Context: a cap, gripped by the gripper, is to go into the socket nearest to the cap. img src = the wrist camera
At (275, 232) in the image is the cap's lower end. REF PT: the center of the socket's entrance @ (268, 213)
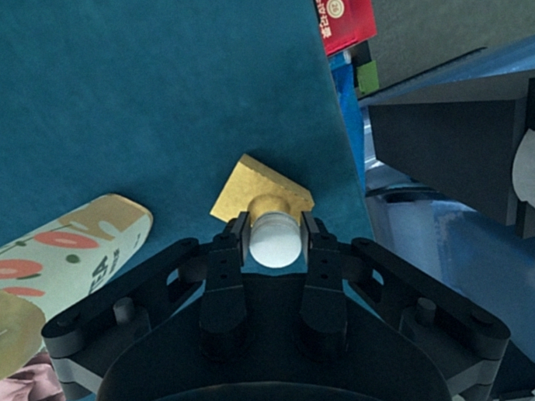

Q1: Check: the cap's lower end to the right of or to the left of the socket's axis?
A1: Right
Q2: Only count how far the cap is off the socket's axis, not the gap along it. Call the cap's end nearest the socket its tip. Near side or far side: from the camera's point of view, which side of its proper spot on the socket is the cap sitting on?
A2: Near side
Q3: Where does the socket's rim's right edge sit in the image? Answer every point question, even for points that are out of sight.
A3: (291, 214)
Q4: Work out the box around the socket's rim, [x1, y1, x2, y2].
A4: [246, 192, 290, 232]
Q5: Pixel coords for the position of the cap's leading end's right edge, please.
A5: (300, 233)
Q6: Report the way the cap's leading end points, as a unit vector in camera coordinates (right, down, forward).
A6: [0.00, -0.36, 0.93]
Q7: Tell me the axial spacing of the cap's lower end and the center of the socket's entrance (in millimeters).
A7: 35.3 mm
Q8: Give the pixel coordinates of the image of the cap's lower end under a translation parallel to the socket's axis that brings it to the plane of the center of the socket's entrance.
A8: (275, 211)
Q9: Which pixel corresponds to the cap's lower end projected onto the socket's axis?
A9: (267, 234)
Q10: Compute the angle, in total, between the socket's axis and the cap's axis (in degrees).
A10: 0°
